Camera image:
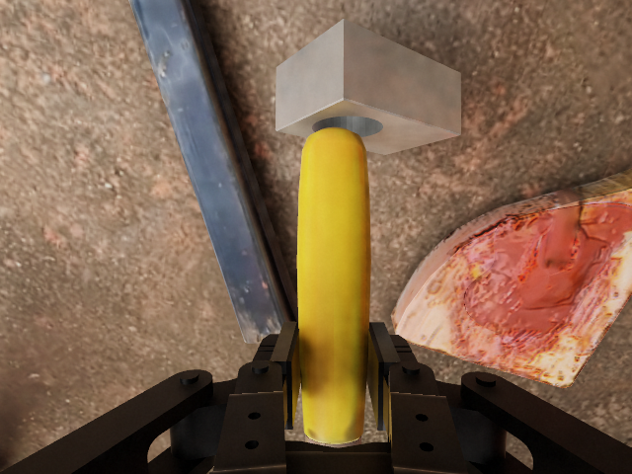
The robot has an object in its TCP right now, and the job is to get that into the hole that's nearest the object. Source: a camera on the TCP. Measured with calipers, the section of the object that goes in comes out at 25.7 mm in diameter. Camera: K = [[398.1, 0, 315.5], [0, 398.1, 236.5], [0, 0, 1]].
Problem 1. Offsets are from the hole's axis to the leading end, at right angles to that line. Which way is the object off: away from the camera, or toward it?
toward

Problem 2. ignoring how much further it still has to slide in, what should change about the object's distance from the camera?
make it farther

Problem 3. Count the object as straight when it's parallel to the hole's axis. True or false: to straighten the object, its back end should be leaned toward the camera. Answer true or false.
false

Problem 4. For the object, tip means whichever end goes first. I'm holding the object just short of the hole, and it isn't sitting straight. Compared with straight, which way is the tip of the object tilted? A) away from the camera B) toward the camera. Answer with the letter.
A

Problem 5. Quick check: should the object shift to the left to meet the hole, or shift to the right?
It should shift to the right.
